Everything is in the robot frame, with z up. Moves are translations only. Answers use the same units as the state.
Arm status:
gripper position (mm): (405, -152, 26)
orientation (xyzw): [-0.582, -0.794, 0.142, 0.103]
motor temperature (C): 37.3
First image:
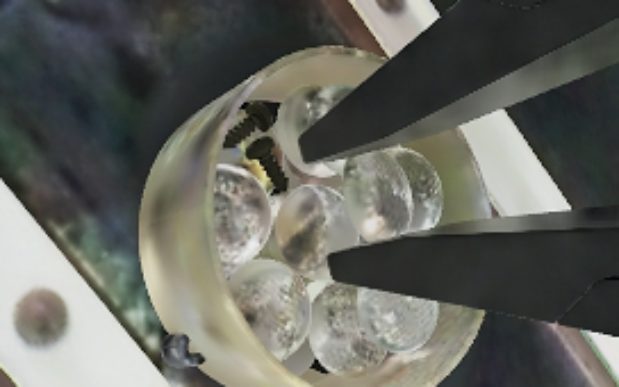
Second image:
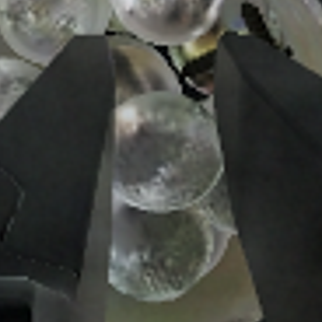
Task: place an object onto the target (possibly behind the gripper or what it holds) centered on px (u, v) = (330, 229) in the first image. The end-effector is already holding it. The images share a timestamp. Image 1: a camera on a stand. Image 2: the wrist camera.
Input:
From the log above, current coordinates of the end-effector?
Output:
(405, -152, 26)
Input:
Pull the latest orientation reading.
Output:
[-0.582, -0.794, 0.142, 0.103]
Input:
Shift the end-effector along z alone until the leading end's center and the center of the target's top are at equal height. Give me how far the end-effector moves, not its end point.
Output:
(0, 0, -8)
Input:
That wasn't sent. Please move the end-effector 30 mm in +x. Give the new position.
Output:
(435, -152, 26)
